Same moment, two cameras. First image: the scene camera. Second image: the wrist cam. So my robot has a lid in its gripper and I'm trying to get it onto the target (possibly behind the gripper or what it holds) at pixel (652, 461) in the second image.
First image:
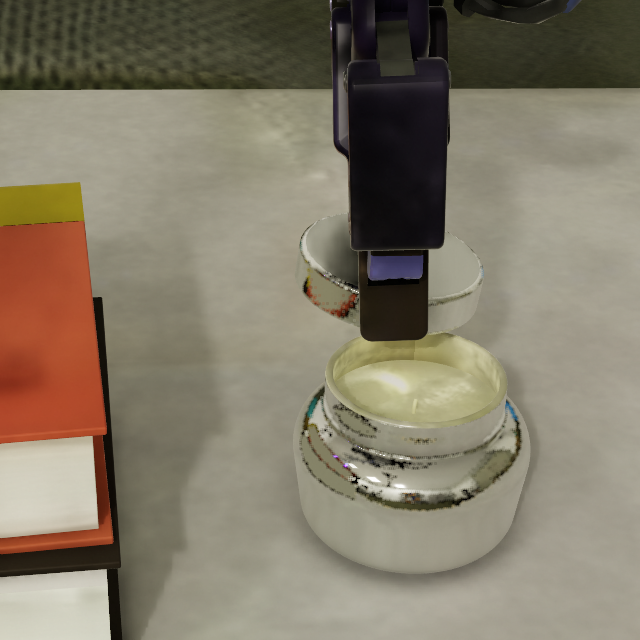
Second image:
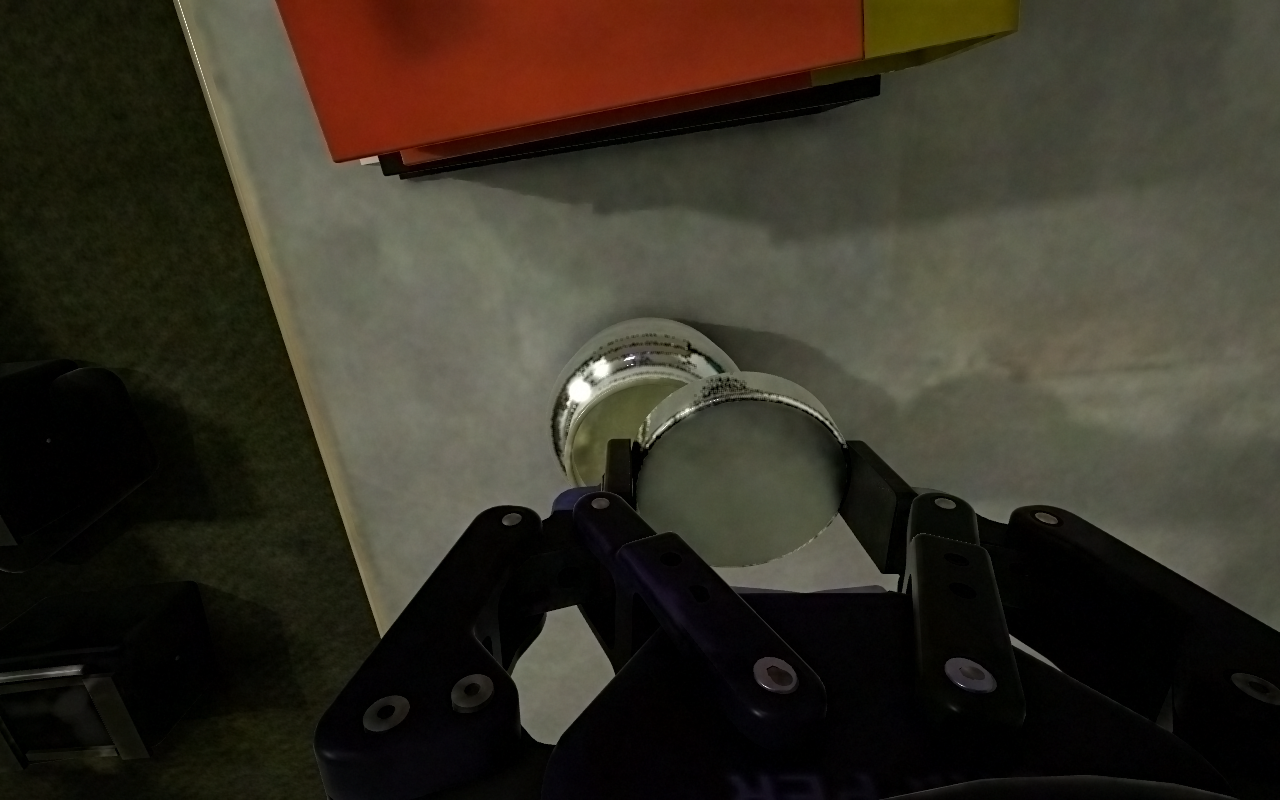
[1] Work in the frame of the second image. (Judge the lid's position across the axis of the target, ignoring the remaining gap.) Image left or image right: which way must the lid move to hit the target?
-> Image left
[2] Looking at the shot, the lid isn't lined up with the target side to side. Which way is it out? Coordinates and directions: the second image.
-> Right
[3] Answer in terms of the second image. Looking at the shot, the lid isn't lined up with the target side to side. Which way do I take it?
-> Left
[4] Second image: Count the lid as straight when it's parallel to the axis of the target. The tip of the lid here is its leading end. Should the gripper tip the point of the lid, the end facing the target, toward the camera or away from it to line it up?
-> Away from it
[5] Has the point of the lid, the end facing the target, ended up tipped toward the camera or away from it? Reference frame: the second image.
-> Toward the camera
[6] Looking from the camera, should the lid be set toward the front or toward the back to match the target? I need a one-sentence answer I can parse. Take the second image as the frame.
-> It should be set toward the back.
